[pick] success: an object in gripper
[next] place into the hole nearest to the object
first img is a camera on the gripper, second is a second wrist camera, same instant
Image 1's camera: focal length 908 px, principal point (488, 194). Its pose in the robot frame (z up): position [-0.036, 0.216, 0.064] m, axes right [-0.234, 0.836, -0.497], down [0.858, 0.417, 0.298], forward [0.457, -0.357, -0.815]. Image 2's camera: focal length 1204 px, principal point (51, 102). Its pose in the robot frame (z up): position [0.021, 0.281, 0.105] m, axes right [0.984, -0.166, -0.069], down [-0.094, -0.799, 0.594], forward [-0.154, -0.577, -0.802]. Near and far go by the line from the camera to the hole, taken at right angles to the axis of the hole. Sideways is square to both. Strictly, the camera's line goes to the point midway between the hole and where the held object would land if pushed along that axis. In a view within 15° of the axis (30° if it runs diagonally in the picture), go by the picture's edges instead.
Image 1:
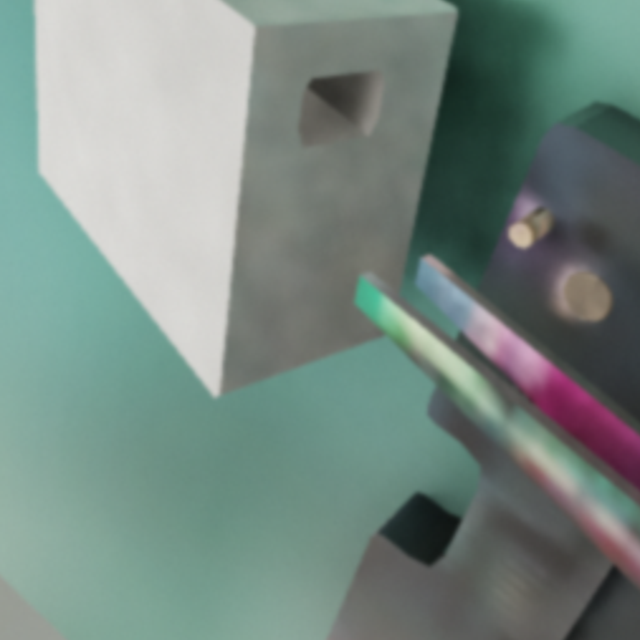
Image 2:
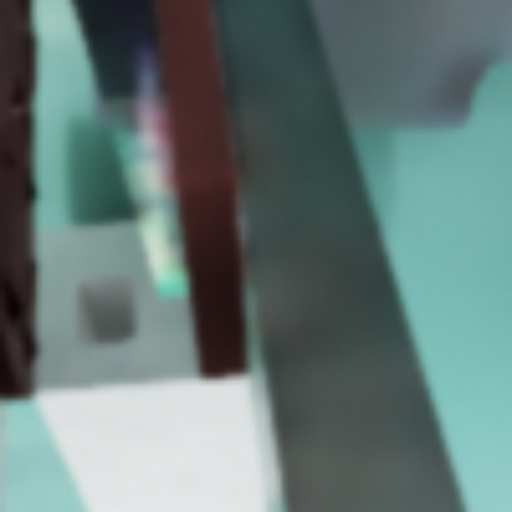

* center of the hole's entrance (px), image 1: (342, 108)
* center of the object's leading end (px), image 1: (392, 277)
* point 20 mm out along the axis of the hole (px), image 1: (471, 207)
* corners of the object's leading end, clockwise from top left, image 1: (359, 274), (429, 253), (423, 280), (354, 303)
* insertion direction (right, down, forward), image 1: [-0.65, -0.49, 0.58]
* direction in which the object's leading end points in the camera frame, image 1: [-0.66, -0.49, 0.57]
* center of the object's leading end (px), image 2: (172, 265)
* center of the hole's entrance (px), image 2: (106, 310)
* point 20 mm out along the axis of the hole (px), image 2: (81, 232)
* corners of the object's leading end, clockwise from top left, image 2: (156, 237), (183, 234), (188, 295), (160, 298)
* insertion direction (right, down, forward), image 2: [0.18, 0.59, 0.79]
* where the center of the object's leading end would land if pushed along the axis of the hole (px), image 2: (184, 323)
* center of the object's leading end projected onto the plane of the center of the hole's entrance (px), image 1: (305, 198)

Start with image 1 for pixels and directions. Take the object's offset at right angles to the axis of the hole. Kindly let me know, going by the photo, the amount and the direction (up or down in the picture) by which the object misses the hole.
Down, 9.3 mm

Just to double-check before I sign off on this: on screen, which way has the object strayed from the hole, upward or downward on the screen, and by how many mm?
Downward, 9.3 mm

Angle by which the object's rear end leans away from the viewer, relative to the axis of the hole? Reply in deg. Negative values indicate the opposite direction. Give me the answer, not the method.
0.6

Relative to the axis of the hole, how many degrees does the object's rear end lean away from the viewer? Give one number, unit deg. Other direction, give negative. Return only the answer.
0.6

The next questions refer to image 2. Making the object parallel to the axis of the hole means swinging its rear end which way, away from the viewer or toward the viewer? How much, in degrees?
0.7 deg toward

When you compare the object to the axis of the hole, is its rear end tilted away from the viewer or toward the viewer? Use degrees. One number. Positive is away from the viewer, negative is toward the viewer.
0.7
